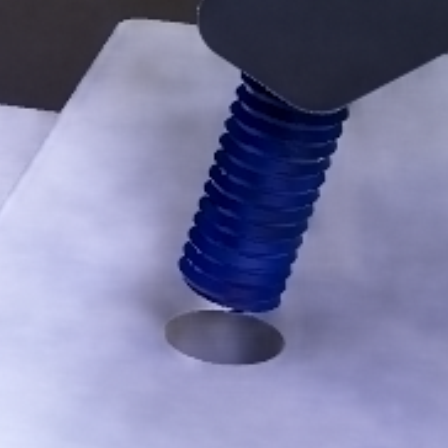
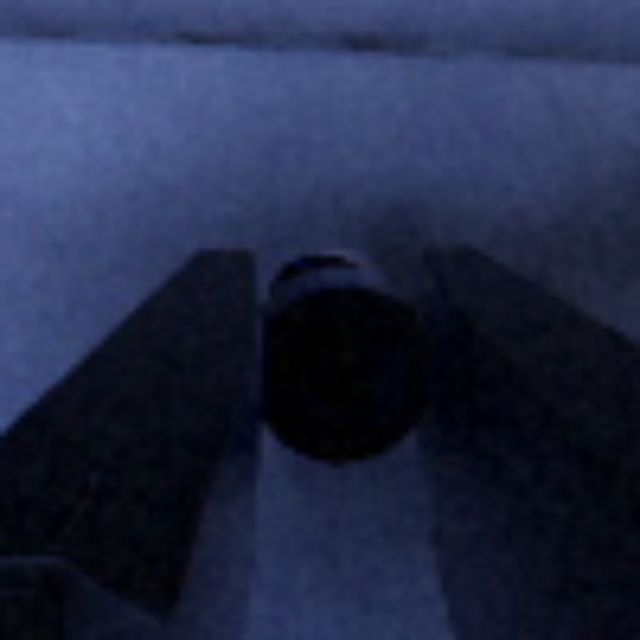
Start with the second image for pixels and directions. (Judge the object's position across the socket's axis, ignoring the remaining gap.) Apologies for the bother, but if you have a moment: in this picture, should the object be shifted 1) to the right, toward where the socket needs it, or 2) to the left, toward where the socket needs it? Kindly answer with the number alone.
1
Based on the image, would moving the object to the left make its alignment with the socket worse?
Yes
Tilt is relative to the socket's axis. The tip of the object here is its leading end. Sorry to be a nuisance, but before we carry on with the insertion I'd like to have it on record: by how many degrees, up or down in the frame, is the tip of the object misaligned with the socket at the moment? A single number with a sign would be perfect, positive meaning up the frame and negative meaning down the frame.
+11°
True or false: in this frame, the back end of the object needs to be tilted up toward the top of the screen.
True
